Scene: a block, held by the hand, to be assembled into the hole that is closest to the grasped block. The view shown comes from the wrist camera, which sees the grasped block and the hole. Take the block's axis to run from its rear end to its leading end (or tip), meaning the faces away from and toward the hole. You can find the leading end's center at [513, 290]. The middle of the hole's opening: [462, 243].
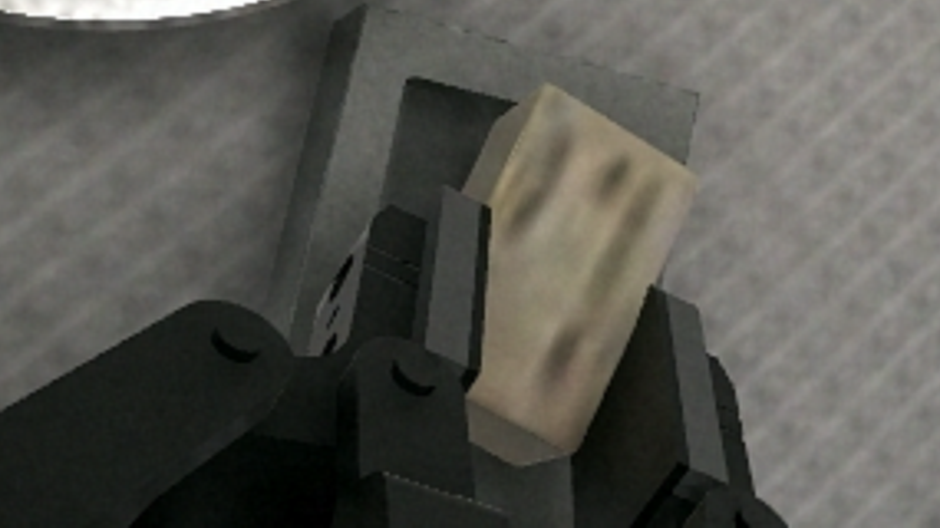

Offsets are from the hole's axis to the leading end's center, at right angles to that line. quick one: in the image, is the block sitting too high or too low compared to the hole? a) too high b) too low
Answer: b
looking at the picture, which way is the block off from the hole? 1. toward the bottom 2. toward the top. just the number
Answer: 1
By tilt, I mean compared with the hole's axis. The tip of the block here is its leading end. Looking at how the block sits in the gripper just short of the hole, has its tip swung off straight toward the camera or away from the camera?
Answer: Its tip has swung 4° toward the camera.
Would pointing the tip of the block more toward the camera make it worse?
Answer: Yes
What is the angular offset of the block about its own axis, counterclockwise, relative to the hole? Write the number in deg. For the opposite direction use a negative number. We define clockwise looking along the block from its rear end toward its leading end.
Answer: -17
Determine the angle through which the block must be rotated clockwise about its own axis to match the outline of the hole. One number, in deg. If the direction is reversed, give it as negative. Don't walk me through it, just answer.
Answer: -17
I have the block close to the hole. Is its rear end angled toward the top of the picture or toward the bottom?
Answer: Top
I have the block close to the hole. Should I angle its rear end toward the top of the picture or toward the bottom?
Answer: Bottom
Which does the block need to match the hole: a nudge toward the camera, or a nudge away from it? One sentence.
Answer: It needs a nudge toward the camera.
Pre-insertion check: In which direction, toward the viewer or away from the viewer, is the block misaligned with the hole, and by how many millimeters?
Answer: Away from the viewer, 4 mm
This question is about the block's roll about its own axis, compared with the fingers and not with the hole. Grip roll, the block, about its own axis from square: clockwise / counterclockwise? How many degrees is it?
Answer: 5° clockwise
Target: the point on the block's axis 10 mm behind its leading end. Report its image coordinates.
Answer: [541, 276]
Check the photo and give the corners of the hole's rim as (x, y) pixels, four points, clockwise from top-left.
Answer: [407, 74], [579, 118], [517, 411], [336, 377]
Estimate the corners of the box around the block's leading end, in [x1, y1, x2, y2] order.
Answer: [361, 115, 647, 477]
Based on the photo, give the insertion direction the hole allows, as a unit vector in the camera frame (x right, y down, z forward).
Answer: [-0.38, 0.10, 0.92]
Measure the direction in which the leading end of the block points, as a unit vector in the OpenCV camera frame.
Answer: [-0.45, 0.31, 0.84]
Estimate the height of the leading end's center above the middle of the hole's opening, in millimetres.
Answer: 13
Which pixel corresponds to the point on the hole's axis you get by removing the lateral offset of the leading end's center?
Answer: [486, 243]
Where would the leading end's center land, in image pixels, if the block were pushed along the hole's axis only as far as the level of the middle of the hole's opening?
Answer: [487, 287]
